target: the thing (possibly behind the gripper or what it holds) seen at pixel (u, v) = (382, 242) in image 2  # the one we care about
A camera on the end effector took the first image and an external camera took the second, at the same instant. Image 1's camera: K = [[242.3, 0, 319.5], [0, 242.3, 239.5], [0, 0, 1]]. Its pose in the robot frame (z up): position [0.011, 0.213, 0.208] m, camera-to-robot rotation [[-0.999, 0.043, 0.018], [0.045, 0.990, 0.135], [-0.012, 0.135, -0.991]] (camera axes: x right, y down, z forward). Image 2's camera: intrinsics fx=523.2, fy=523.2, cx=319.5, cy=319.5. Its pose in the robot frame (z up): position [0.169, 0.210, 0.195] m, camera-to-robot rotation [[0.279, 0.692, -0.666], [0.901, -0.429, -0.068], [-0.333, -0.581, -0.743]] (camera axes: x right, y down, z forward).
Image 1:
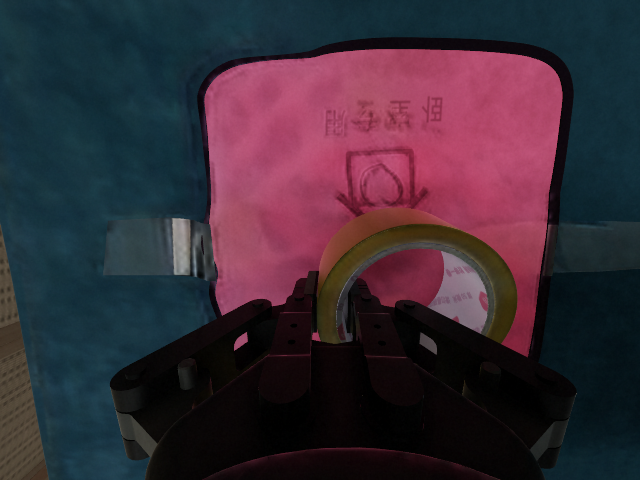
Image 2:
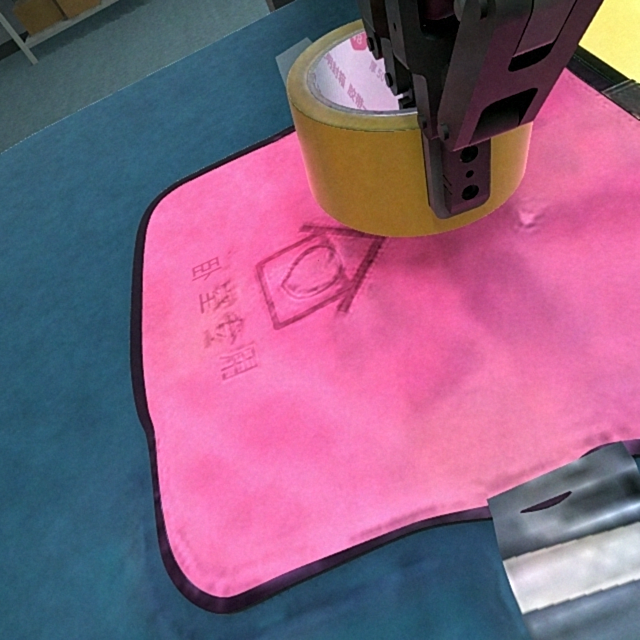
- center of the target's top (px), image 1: (377, 235)
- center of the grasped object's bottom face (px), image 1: (391, 275)
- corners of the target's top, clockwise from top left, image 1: (197, 49), (570, 44), (528, 391), (220, 389)
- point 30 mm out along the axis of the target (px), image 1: (386, 240)
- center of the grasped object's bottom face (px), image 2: (409, 164)
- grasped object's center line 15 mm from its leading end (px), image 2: (408, 135)
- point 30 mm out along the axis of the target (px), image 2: (367, 199)
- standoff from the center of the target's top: 37 mm
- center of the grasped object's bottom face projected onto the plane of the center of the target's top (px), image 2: (424, 220)
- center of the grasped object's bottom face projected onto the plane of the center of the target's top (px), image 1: (379, 263)
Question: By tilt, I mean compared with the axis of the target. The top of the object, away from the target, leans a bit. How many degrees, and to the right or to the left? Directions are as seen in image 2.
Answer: 9.3° to the right
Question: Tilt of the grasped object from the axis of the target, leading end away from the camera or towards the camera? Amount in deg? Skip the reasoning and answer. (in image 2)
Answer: 0.9° towards
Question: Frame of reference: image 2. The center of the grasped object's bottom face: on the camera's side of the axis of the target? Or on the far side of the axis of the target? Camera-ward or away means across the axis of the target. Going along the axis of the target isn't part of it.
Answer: far side
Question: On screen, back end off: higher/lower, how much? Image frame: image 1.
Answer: Lower, 9.3°
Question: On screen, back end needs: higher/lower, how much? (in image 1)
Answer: Higher, 9.3°
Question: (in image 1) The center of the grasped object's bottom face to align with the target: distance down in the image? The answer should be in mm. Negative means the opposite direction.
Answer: -24
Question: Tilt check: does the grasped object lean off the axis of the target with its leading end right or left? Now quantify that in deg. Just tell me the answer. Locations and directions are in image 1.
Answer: 0.6° right
